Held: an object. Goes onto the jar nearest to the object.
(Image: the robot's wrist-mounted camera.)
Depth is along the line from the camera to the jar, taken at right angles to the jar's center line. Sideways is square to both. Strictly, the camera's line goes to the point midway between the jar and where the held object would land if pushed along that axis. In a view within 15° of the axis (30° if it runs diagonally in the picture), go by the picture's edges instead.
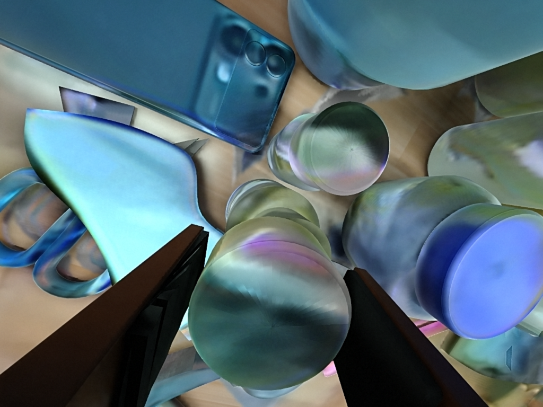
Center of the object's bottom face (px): [268, 277]
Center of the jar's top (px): [290, 260]
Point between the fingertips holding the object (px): [271, 281]
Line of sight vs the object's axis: 33°
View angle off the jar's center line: 32°
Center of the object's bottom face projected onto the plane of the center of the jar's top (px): [264, 267]
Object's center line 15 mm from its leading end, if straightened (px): [276, 304]
